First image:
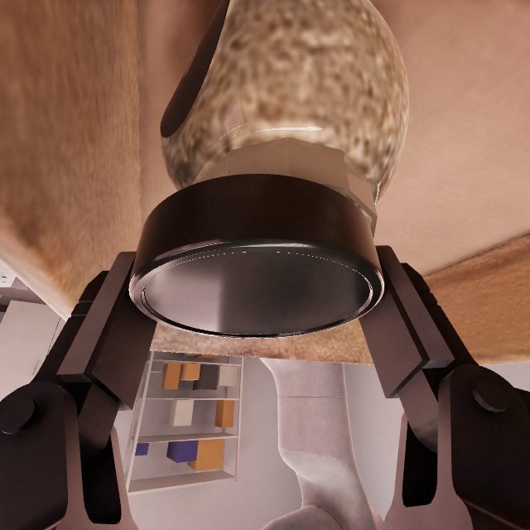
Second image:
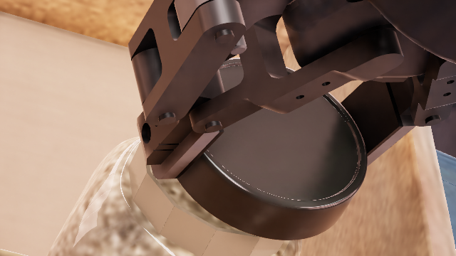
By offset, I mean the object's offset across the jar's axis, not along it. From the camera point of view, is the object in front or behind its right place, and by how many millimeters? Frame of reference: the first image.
In front, 3.5 mm
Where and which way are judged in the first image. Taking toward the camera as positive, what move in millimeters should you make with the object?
-3.5 mm
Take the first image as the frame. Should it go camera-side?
No.
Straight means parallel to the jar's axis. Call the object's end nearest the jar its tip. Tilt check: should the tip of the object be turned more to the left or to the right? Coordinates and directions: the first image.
right
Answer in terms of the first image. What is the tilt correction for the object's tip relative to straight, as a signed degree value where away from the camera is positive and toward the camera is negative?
-3°
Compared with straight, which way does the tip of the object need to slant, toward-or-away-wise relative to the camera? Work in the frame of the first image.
Toward the camera
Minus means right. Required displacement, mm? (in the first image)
-7.8 mm
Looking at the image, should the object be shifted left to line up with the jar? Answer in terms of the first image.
No
